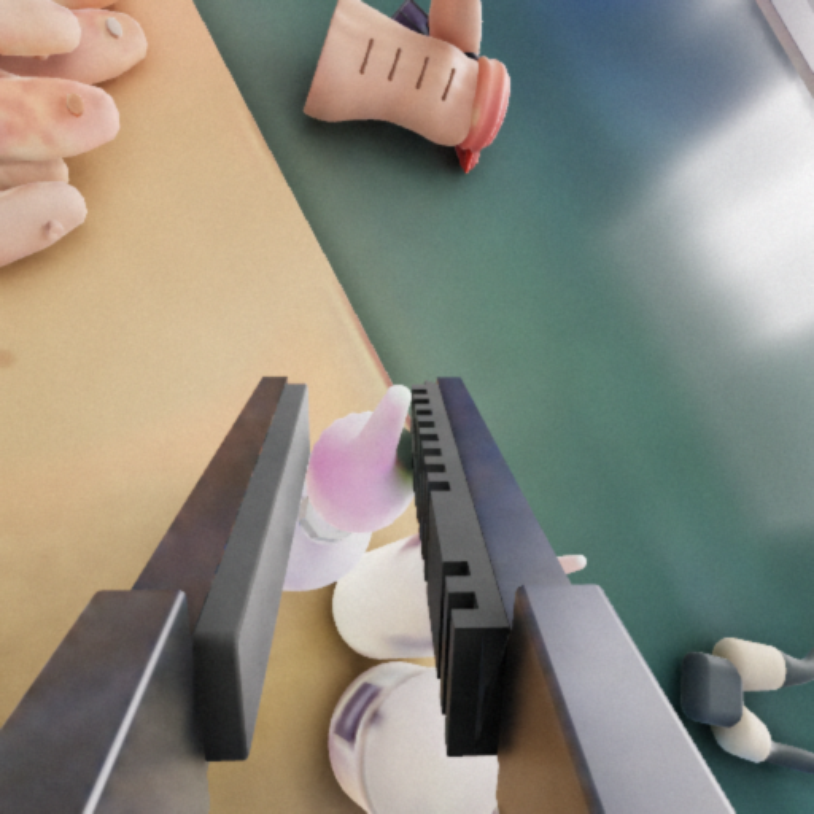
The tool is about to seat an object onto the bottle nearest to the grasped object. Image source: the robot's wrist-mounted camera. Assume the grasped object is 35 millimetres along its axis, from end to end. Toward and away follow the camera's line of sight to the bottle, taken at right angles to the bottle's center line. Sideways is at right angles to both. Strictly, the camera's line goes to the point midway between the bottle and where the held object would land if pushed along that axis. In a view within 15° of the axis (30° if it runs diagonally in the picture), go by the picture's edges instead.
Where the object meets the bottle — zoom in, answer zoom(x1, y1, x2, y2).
zoom(80, 340, 500, 760)
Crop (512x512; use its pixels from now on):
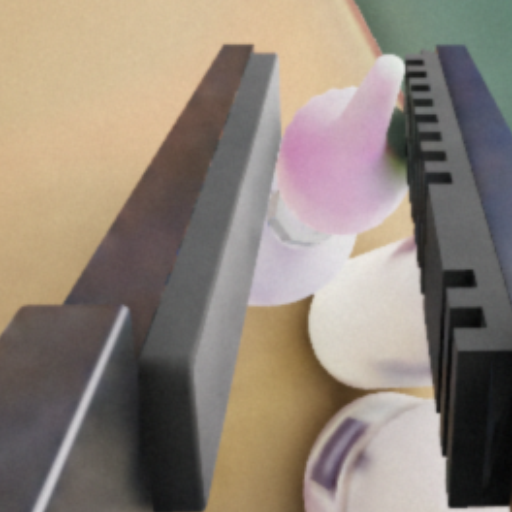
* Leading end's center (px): (339, 172)
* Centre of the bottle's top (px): (309, 208)
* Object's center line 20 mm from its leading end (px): (361, 120)
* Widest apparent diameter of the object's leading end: 129 px
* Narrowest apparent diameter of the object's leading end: 124 px
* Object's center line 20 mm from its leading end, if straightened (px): (398, 142)
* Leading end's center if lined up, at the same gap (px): (400, 168)
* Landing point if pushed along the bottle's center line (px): (263, 212)
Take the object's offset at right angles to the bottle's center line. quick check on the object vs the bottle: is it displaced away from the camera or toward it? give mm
toward the camera, 8.0 mm
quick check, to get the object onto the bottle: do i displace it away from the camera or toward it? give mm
away from the camera, 8.0 mm
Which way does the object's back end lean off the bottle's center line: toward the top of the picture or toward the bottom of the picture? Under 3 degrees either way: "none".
Up
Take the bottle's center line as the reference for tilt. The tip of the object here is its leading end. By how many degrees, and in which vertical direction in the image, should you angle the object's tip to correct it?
11° up
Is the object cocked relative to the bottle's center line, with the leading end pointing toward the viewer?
No
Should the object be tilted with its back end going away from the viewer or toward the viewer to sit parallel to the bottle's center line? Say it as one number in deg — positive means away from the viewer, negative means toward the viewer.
+8
